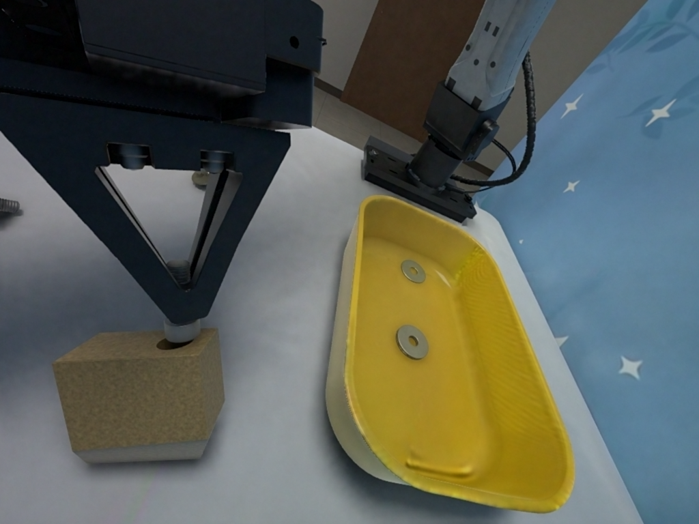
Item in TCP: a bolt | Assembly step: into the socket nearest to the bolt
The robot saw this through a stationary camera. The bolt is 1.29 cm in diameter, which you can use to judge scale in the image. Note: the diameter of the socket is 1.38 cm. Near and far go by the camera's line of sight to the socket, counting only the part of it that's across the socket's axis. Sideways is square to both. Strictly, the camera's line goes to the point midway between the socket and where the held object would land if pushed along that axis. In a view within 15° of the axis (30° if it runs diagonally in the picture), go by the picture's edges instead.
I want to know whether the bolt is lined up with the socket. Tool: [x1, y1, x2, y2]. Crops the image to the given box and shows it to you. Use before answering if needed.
[90, 250, 260, 420]
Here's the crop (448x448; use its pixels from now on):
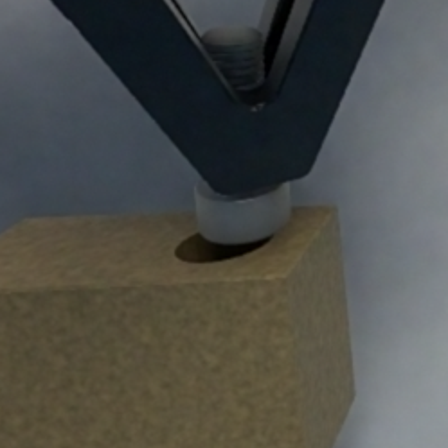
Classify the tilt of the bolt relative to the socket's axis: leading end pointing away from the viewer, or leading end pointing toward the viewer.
Away
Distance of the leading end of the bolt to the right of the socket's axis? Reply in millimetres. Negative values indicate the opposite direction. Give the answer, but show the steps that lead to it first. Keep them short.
Leading end at (246, 223), socket at (226, 241)
Gap along the axis ≈ 2.3 mm
Pushed straight in, it lands at (247, 236)
Its miss has a component of 22.1 px to the right
Scale that way ≈ 7.3 px/mm
Offset = 22.1 / 7.3 = 3.0 mm
Answer: 3.0
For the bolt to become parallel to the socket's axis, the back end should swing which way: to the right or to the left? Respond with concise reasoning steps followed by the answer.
Leading end at (246, 223)
30 mm back along its center line: (232, 50)
If it were straight, that would be at (223, 44)
The difference has a component of 7.8 px to the right
At about 7.68 px/mm, that's 7.8 / 7.68 = 1.0 mm
Its back end leans asin(1.0 / 30) = 2° that way, so its leading end points to the left
Answer: Left
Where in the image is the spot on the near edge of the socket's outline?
(227, 260)
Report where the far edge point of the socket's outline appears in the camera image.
(224, 224)
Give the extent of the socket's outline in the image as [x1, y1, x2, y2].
[174, 221, 275, 263]
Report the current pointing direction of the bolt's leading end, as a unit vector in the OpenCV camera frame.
[-0.11, 0.94, 0.31]
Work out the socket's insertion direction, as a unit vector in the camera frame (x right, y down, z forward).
[-0.01, 0.98, 0.21]
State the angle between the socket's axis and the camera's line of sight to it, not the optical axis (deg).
66
